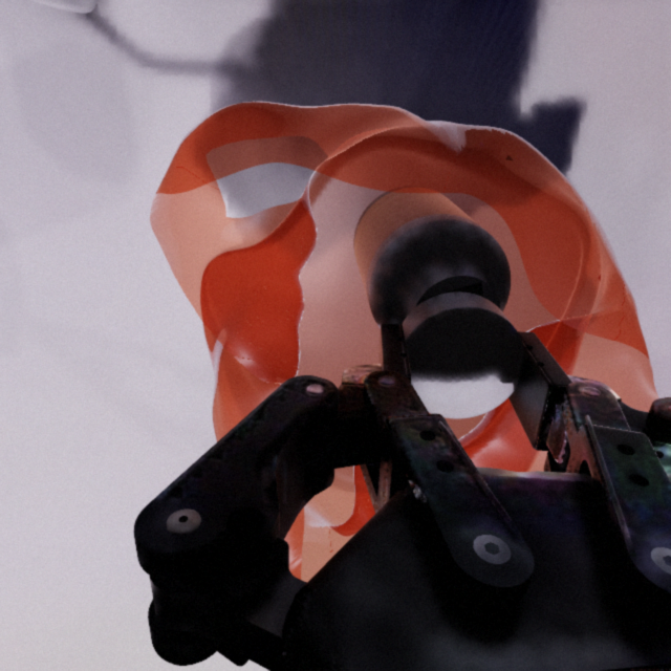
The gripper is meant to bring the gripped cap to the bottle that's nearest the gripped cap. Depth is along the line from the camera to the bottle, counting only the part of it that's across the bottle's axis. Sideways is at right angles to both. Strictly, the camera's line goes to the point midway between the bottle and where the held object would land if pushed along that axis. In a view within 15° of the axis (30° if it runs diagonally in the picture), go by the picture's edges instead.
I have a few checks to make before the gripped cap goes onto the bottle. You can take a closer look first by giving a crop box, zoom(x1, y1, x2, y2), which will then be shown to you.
zoom(350, 220, 550, 420)
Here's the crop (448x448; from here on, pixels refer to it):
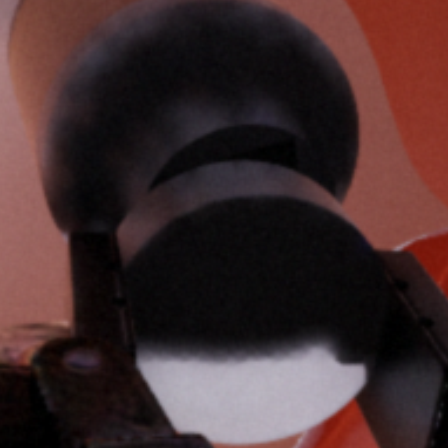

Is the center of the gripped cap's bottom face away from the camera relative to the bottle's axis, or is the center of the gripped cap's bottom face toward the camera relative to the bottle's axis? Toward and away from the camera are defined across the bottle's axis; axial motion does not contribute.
Away

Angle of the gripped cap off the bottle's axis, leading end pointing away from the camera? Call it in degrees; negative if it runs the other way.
+7

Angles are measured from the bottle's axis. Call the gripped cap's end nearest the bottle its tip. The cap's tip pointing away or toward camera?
away
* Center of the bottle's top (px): [238, 217]
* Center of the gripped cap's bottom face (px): [230, 283]
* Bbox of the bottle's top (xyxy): [140, 123, 336, 303]
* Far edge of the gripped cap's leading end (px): [289, 380]
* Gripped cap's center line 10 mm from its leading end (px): [243, 312]
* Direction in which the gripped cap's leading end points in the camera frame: [0.04, -0.39, 0.92]
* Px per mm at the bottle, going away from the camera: 5.5
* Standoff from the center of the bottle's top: 0.9 cm
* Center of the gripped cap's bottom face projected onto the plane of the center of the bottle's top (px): [215, 256]
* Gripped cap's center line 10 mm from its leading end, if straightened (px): [250, 317]
